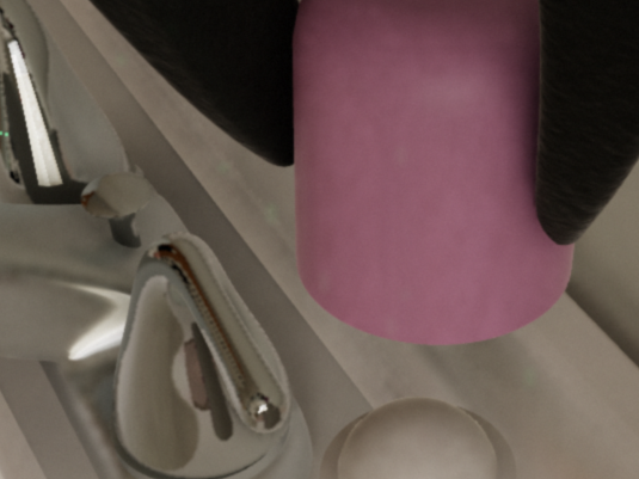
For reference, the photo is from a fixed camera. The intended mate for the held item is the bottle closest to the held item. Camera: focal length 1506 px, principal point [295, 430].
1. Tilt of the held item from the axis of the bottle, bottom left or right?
Left

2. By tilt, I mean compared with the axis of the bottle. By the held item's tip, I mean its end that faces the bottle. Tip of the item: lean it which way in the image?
Right

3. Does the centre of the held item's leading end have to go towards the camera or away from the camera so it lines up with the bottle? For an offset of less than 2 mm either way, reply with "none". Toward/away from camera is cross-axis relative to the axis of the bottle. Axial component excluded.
none

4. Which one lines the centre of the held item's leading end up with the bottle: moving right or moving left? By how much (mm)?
Left, 3.6 mm

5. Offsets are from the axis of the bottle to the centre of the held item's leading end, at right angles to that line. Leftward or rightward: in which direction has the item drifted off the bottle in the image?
Rightward

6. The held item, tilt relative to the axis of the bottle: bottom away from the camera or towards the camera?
Towards

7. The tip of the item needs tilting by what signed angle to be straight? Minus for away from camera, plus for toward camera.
-5°
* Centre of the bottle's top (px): [414, 423]
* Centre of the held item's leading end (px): [432, 258]
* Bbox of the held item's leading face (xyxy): [296, 181, 571, 345]
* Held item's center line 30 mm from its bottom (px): [442, 57]
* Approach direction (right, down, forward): [0.09, 0.67, 0.74]

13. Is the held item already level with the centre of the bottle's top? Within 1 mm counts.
No
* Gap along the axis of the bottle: 31.5 mm
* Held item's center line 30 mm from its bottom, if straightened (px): [426, 69]
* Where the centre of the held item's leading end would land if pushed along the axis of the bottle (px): [438, 416]
